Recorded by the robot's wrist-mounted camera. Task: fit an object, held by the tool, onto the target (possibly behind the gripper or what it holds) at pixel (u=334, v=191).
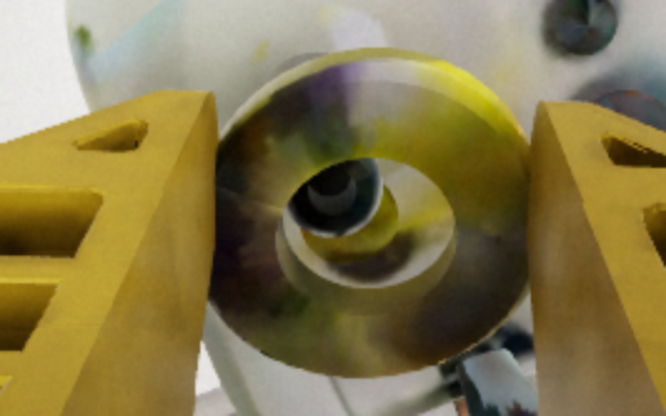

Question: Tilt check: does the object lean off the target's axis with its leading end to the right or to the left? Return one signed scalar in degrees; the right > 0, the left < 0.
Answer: 9

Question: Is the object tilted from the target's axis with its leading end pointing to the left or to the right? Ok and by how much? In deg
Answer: Right, 9 degrees

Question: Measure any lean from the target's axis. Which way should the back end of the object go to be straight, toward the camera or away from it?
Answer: Toward the camera, by 7°.

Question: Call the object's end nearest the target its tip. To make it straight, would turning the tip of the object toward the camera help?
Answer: No

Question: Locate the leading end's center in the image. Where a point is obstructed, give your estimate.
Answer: (365, 210)

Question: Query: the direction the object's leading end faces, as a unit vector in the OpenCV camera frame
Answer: [0.01, -0.39, 0.92]

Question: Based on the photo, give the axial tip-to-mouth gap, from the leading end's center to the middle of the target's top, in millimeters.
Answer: 7.6 mm

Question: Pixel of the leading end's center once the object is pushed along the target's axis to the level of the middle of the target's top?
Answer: (357, 186)

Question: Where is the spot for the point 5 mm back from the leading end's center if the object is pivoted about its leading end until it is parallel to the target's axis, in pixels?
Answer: (370, 228)

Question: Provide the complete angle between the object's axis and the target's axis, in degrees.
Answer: 11 degrees
